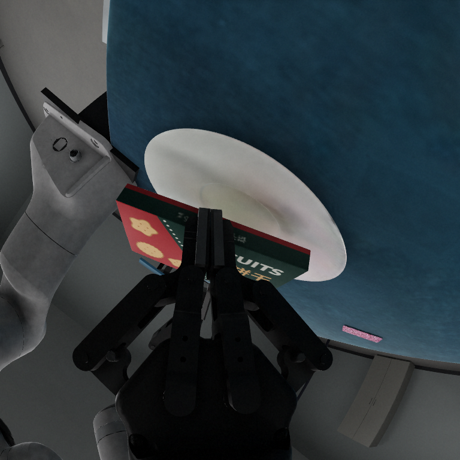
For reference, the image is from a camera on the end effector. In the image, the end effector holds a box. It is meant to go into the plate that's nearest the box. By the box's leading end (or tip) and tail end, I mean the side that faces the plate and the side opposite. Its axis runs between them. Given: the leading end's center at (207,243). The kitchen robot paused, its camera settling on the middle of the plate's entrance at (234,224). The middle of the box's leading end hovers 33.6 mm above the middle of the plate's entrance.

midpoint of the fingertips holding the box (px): (208,226)
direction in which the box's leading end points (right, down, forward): [0.28, -0.81, 0.52]
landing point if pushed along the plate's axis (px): (227,212)
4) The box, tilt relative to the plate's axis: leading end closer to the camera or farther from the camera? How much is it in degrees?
11° farther
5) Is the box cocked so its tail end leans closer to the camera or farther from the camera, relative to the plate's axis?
closer
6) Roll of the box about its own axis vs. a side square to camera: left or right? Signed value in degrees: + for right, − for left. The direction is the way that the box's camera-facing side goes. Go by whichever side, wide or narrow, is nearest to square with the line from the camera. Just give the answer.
-1
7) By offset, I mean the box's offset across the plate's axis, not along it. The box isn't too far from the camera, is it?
No, it isn't.
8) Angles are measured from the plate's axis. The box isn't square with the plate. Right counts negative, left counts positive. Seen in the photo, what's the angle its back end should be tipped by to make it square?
11°
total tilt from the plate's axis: 16°
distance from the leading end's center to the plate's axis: 18.8 mm
